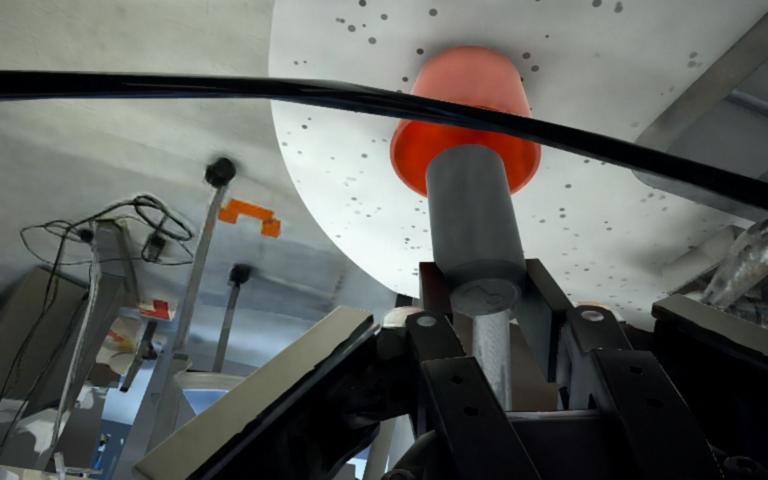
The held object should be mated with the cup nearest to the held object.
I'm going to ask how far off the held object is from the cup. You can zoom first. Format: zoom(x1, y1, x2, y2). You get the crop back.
zoom(290, 0, 700, 410)
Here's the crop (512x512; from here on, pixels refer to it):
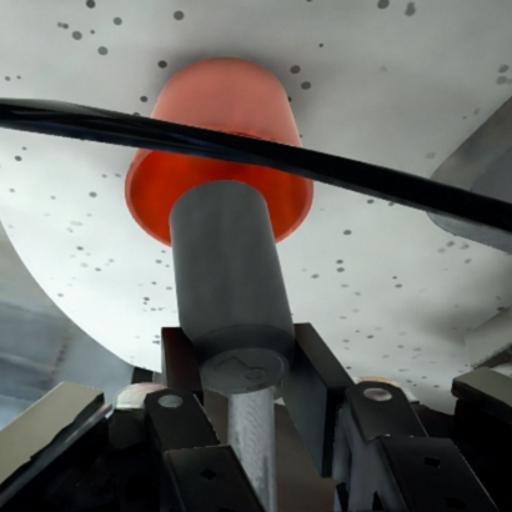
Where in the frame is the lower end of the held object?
(217, 211)
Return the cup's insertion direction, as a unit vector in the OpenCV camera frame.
[0.13, -0.82, 0.56]
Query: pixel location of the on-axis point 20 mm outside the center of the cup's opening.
(213, 249)
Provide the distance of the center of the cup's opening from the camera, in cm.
20.6 cm
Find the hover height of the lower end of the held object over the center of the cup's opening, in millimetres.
12.1
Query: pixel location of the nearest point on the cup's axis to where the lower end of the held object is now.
(214, 229)
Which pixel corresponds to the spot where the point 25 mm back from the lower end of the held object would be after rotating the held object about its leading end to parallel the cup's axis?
(213, 280)
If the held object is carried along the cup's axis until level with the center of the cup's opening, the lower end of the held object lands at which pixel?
(218, 181)
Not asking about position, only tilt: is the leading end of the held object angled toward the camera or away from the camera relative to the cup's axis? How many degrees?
1° away
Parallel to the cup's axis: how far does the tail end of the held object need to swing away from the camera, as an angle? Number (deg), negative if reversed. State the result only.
1
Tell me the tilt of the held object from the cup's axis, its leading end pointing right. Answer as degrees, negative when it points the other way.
-9
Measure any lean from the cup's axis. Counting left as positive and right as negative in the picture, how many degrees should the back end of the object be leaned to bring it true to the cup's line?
9°
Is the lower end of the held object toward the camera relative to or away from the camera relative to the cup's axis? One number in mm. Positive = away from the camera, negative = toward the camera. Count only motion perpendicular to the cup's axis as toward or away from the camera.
-7.8
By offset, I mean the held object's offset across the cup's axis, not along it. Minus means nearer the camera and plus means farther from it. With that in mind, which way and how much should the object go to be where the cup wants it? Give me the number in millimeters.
+7.8 mm
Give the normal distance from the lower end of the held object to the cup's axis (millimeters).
7.8
